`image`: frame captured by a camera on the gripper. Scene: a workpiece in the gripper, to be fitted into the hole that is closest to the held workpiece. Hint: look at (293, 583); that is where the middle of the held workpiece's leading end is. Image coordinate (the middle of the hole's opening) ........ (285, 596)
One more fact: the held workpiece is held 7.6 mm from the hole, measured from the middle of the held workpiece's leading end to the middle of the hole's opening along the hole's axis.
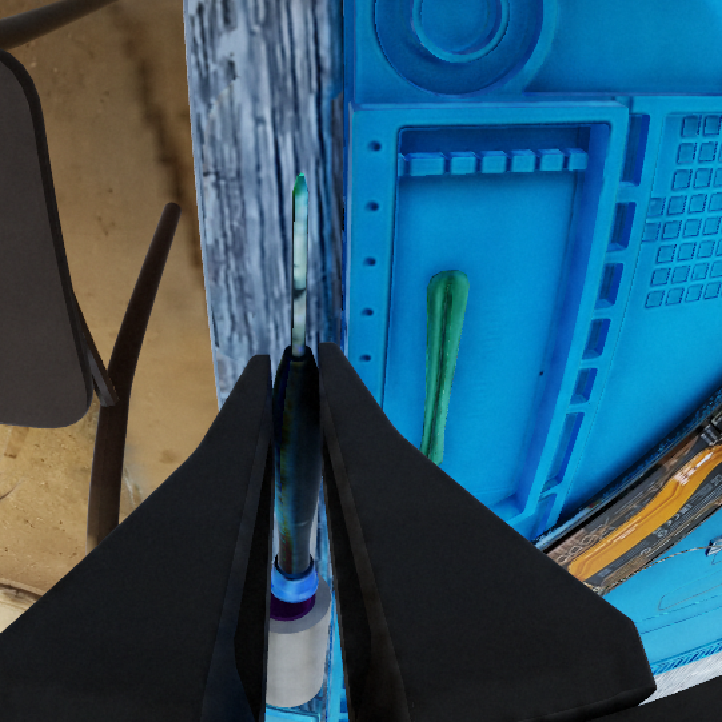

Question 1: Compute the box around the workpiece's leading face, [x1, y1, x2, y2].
[268, 563, 318, 604]
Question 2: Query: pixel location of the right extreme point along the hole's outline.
(311, 596)
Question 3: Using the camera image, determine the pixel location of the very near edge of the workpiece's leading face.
(293, 604)
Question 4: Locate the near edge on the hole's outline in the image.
(285, 617)
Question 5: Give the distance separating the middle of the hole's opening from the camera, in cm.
18.5 cm
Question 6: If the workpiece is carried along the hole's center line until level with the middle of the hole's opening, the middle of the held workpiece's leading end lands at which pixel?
(293, 597)
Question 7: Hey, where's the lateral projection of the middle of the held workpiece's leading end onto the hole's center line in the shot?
(285, 582)
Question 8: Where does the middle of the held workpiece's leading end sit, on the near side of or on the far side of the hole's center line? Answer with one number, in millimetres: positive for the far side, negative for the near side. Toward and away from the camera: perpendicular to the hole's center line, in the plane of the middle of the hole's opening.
0
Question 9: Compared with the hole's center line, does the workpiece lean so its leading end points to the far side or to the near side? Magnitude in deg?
Far side, 5°
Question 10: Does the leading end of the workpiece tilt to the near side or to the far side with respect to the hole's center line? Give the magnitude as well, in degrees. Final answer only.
Far side, 5°
